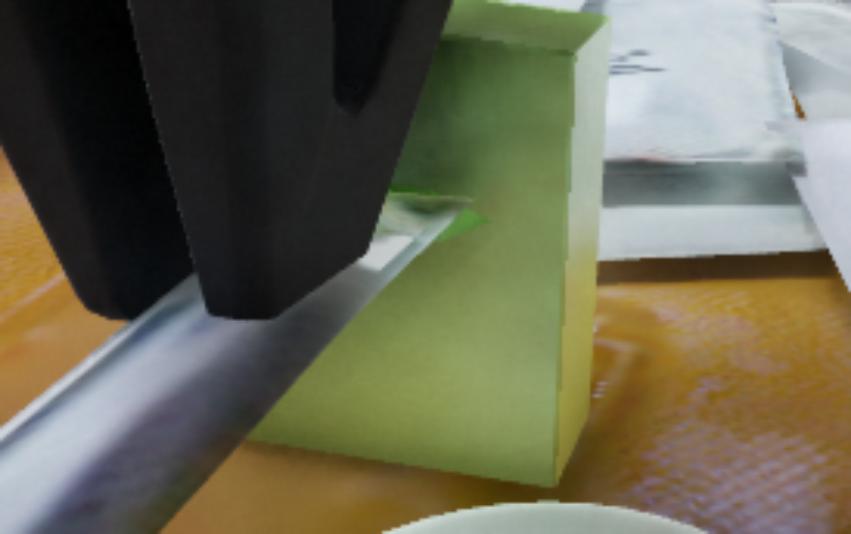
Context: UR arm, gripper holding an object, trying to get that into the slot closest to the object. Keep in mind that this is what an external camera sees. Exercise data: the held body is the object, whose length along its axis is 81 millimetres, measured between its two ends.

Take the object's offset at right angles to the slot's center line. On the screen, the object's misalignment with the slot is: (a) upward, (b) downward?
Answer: (a) upward
